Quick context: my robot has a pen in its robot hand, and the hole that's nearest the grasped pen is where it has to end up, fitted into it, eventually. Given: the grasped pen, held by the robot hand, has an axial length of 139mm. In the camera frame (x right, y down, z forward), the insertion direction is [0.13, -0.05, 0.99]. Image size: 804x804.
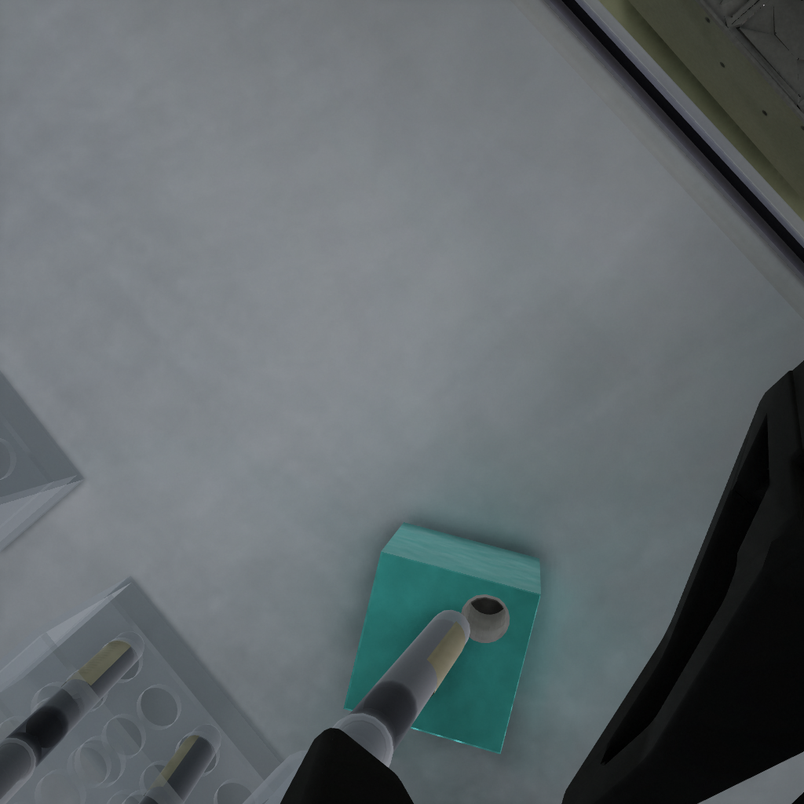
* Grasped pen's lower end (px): (452, 627)
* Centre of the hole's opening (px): (484, 618)
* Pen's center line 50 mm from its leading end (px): (405, 688)
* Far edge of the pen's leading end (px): (448, 644)
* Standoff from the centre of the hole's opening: 3 mm
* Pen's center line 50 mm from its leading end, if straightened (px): (431, 699)
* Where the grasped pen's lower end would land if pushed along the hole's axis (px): (453, 624)
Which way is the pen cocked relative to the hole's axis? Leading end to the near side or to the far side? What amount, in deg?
Far side, 1 deg
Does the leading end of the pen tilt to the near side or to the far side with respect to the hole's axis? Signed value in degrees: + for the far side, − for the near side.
1
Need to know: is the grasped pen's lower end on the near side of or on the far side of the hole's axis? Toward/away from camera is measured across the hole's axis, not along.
Far side
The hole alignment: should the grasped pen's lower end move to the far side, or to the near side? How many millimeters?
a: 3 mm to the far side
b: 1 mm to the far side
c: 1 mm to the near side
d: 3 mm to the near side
d
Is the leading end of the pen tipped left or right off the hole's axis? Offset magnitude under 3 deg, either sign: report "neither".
Right
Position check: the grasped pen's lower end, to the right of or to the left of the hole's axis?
Left
